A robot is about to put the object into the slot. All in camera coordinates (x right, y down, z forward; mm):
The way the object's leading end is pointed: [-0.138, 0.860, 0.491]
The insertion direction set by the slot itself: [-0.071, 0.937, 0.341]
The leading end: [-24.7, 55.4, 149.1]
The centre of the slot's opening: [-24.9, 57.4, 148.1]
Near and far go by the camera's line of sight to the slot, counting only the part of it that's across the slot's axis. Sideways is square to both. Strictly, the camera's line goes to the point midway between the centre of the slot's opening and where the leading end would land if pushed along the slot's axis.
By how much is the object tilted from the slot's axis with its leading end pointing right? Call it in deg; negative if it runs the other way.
-3
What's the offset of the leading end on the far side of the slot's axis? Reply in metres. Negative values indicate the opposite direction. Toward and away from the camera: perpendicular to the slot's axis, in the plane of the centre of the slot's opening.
0.002
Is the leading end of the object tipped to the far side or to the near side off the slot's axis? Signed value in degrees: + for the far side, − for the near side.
10
